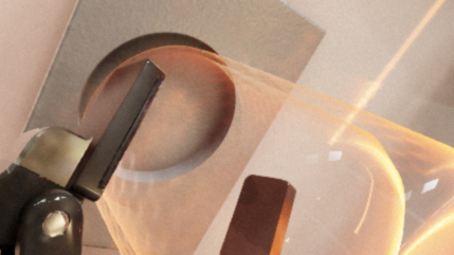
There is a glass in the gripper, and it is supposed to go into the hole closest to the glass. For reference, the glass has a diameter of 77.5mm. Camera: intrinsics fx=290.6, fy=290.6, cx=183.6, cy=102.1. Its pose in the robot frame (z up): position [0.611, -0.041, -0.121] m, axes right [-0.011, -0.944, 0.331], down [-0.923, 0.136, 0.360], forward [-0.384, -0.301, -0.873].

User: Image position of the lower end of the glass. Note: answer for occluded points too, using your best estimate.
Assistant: x=172, y=136
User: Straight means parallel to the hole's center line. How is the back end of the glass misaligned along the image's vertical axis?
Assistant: Tilted up
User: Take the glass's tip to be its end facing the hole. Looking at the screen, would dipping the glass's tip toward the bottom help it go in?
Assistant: No
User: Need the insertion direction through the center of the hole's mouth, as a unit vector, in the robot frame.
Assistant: [0.00, 0.00, -1.00]
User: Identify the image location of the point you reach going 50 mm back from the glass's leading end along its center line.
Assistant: x=242, y=197
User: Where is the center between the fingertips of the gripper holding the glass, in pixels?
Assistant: x=224, y=118
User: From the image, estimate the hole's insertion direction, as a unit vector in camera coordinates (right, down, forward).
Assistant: [-0.33, -0.36, 0.87]
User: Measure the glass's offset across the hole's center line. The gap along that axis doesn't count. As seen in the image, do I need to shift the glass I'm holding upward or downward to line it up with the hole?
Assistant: upward
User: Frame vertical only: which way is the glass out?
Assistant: Toward the bottom
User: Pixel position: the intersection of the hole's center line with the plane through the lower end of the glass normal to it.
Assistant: x=176, y=132
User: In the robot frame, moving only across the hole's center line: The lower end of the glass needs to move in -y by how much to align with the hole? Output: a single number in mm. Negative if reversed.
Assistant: 2
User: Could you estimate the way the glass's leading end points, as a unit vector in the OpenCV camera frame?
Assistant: [-0.43, -0.25, 0.87]
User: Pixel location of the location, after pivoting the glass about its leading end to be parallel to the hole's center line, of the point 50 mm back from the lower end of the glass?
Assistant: x=224, y=217
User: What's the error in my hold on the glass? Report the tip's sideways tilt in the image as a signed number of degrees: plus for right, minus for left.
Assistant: -6°
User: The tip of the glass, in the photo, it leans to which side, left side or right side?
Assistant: left
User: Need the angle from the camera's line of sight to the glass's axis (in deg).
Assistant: 32 deg
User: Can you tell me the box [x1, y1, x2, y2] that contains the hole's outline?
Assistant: [78, 32, 235, 182]
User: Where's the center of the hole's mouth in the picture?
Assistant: x=163, y=114
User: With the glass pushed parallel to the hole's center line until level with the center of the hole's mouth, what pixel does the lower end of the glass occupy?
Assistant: x=160, y=117
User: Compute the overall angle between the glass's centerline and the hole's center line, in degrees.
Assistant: 9 deg
